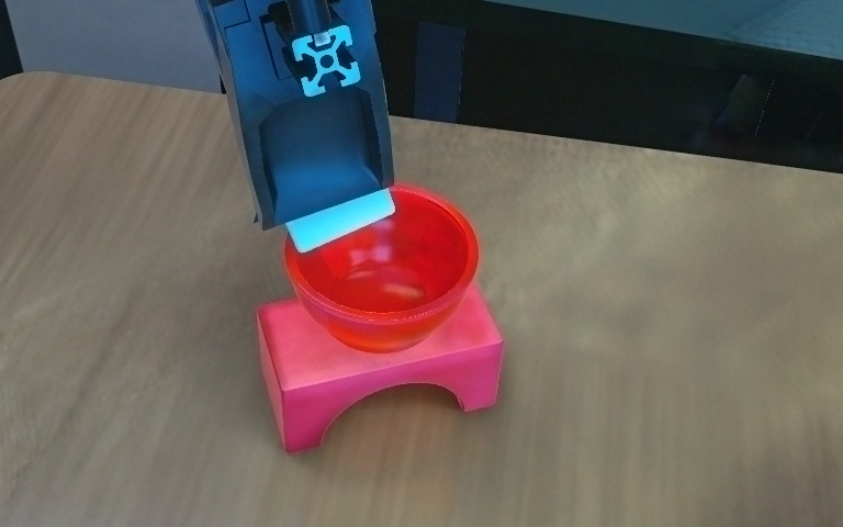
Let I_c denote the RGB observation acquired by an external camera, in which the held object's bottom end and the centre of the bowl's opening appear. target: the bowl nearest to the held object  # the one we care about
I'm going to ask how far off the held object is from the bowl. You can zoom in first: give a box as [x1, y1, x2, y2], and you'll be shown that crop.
[60, 10, 500, 450]
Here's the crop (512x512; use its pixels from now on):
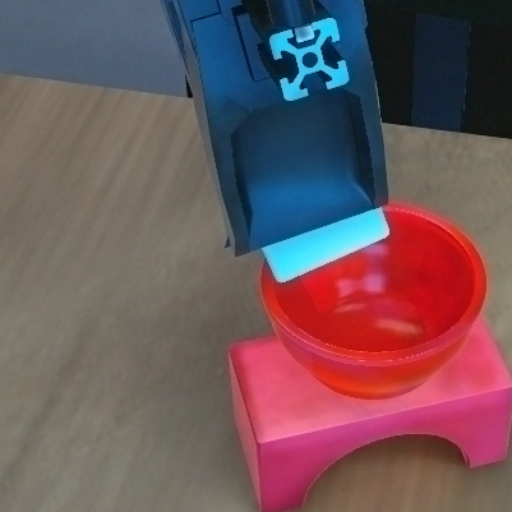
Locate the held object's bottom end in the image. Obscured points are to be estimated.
(321, 234)
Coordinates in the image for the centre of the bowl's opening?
(374, 275)
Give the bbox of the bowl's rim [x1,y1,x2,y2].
[272, 207, 474, 351]
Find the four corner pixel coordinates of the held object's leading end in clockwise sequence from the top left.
(255, 232), (361, 186), (392, 236), (279, 286)
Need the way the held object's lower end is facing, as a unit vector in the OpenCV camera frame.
[0.29, 0.77, 0.56]
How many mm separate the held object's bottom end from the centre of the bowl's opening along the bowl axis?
14 mm
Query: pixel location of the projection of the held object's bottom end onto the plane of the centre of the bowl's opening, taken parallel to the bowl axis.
(322, 283)
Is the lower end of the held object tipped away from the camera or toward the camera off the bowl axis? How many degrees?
11 deg toward
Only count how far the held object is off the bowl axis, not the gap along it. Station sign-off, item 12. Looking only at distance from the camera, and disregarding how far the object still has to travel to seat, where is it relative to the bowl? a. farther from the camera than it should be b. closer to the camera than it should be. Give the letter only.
b
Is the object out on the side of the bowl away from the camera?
No
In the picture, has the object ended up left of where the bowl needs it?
Yes
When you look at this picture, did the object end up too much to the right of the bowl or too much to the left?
left
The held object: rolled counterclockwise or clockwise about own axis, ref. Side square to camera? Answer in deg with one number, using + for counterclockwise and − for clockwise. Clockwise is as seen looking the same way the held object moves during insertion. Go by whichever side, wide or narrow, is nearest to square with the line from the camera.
+3
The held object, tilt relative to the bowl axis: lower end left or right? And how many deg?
19 deg right
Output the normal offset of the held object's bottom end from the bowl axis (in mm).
11
